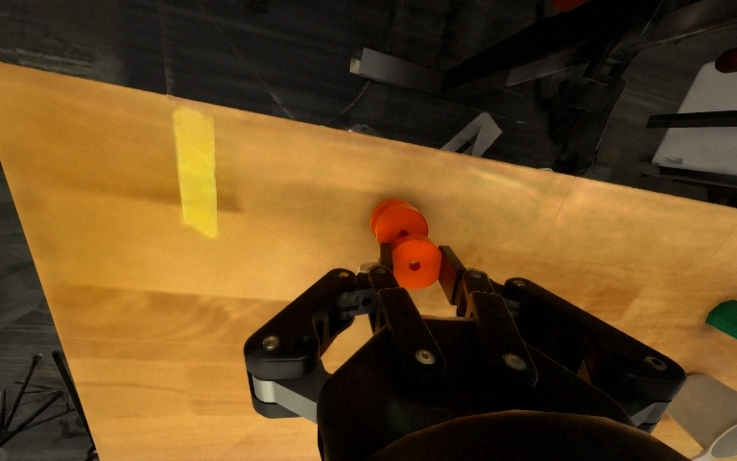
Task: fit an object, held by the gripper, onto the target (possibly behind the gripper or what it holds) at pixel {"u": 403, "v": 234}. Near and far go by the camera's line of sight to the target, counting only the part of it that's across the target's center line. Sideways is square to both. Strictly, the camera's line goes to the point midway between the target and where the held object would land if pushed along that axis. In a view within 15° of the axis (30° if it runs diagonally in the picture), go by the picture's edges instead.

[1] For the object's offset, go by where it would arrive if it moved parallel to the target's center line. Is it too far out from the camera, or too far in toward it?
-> Too far out from the camera, 14.9 mm.
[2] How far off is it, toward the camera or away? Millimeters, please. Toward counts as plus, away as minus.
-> -14.9 mm
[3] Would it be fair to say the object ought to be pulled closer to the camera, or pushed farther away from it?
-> pulled
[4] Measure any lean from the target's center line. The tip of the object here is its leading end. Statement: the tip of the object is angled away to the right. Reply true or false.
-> true
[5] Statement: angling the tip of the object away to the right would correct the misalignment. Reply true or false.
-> false
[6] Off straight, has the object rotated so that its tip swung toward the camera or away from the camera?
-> Away from the camera
